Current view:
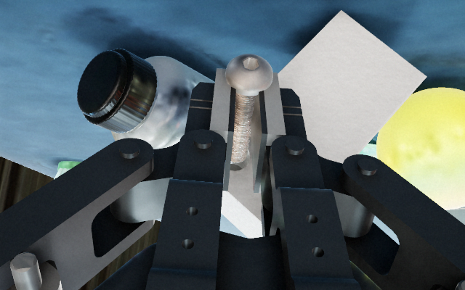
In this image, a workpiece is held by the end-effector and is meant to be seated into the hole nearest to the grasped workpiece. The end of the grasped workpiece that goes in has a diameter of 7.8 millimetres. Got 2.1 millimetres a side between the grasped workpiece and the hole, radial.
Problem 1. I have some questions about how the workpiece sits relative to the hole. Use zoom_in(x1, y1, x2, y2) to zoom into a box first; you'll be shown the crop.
zoom_in(190, 100, 290, 200)
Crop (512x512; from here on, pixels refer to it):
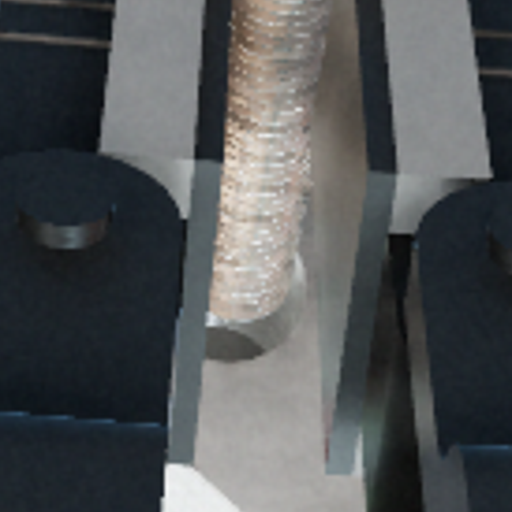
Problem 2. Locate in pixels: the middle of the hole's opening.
(228, 287)
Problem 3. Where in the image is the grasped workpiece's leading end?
(238, 284)
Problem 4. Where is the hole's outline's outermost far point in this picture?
(240, 214)
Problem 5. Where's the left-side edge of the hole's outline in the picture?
(151, 274)
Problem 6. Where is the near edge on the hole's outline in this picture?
(216, 361)
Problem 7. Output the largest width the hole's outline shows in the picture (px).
156
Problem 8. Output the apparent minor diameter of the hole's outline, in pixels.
147
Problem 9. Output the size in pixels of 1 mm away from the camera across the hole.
12.4
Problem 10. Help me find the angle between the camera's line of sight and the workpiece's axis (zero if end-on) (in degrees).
31
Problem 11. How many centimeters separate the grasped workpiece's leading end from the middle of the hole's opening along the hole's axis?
0.20 cm
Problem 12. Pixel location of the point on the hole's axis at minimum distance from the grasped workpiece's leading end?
(230, 279)
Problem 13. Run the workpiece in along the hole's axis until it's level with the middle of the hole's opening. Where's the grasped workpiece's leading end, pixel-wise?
(237, 292)
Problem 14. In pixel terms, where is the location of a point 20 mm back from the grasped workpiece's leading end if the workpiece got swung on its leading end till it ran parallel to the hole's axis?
(252, 200)
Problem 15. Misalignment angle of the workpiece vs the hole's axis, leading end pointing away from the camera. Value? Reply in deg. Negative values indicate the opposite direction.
-14
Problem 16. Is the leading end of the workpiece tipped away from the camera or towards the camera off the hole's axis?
Towards
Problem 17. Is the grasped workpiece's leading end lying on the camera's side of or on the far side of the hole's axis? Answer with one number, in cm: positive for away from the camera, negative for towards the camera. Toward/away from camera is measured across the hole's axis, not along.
-0.03
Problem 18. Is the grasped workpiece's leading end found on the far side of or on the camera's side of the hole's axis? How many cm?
0.03 cm to the camera's side
